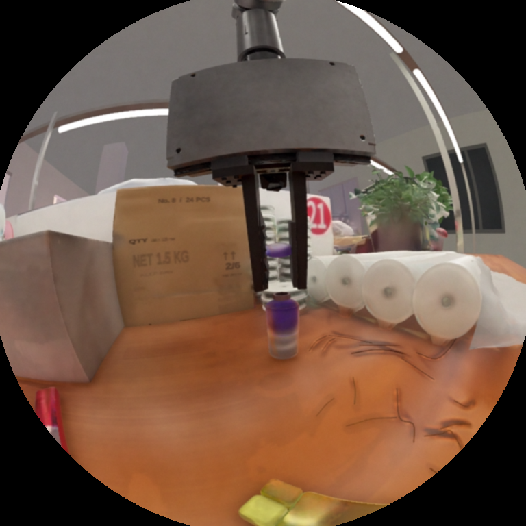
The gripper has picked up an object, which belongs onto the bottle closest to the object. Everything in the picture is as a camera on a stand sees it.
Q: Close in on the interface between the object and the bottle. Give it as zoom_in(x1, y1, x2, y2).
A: zoom_in(220, 210, 320, 310)
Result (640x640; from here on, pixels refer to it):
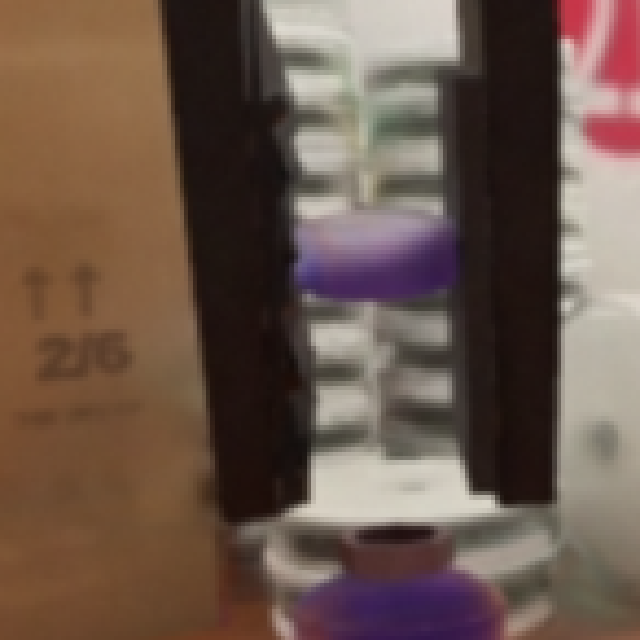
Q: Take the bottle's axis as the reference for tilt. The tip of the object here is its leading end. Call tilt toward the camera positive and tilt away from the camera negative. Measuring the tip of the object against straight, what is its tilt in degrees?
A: -13°
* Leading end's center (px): [376, 285]
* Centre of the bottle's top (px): [396, 533]
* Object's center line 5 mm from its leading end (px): [374, 240]
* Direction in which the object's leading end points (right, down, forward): [0.08, 0.95, 0.30]
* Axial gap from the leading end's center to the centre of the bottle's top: 30 mm
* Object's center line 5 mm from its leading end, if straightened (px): [374, 239]
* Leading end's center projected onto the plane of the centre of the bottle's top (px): [390, 548]
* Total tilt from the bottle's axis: 13°
